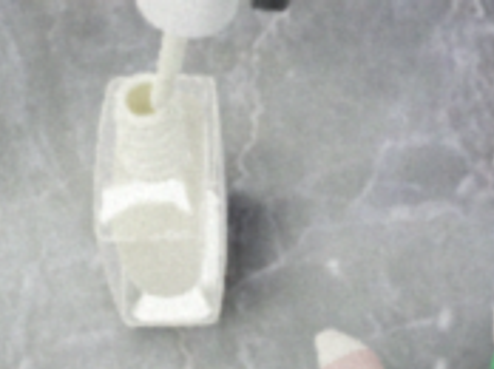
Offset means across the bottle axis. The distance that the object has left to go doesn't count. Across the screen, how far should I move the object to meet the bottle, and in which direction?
2.0 mm to the left
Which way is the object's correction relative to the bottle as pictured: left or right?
Left
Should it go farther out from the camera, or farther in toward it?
Farther out from the camera, 3.6 mm.
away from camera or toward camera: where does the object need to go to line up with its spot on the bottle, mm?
away from camera, 3.6 mm
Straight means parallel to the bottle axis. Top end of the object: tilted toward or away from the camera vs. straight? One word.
toward
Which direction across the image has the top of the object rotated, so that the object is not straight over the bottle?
Right
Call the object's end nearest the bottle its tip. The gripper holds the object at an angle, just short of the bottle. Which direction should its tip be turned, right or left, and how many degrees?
Right, 16 degrees
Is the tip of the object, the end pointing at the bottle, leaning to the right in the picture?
No
